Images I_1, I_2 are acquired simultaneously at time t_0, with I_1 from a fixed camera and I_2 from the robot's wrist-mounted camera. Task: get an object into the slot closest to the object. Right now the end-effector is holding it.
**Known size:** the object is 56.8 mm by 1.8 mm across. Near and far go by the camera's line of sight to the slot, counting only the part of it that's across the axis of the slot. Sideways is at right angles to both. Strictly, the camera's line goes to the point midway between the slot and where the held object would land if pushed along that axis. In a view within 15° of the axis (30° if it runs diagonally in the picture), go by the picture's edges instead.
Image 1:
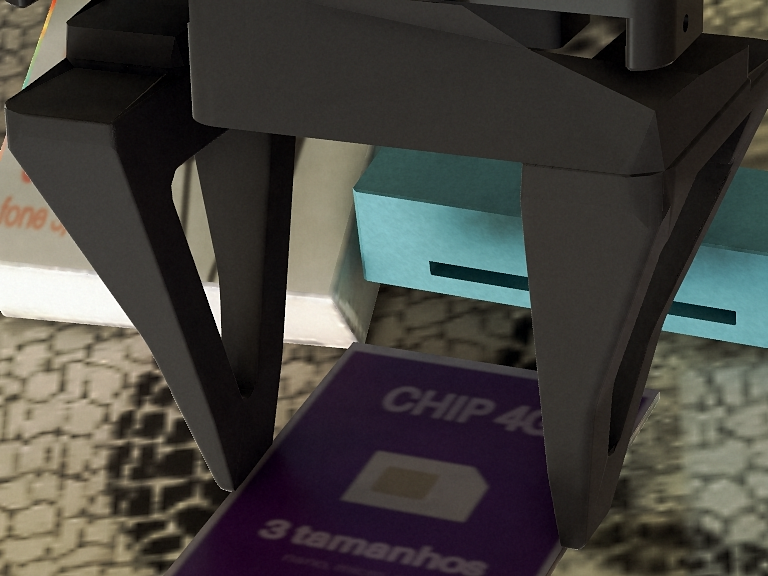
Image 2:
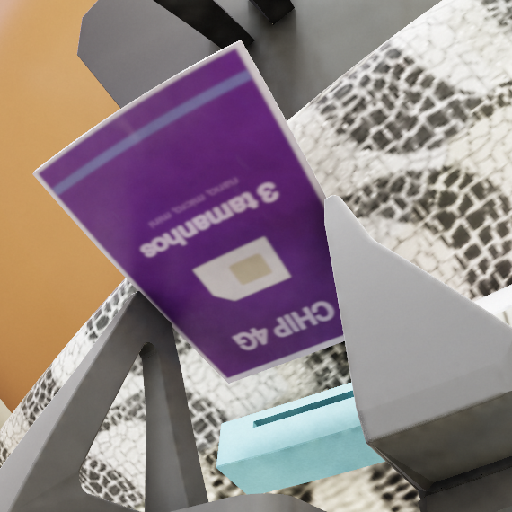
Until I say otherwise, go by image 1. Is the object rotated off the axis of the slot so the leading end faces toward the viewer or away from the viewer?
away
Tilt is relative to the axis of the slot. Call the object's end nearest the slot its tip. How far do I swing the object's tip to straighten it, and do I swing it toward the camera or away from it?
6°, toward the camera
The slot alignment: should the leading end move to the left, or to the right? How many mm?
4.6 mm right
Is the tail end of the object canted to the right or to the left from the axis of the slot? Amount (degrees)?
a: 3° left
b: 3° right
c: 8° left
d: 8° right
a
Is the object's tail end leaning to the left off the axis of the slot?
yes
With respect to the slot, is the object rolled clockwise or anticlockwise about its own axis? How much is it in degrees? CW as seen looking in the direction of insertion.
1° anticlockwise
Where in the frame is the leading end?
x=503, y=369
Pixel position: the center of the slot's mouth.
x=579, y=292
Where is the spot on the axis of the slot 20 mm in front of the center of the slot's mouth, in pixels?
x=541, y=358
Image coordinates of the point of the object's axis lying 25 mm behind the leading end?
x=449, y=445
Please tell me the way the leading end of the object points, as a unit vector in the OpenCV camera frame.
[0.39, -0.48, 0.78]
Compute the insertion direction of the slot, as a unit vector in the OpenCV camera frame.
[0.39, -0.57, 0.72]
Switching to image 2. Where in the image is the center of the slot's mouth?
x=323, y=402
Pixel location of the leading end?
x=305, y=353
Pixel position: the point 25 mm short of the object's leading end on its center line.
x=267, y=303
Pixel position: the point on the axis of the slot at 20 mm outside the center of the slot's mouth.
x=299, y=367
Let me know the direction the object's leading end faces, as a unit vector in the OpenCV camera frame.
[0.41, 0.58, 0.71]
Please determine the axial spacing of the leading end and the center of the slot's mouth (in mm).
25.8
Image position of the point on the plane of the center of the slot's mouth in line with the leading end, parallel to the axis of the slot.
x=336, y=400
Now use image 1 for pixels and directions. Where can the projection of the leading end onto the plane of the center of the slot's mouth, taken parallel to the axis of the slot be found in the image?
x=554, y=284
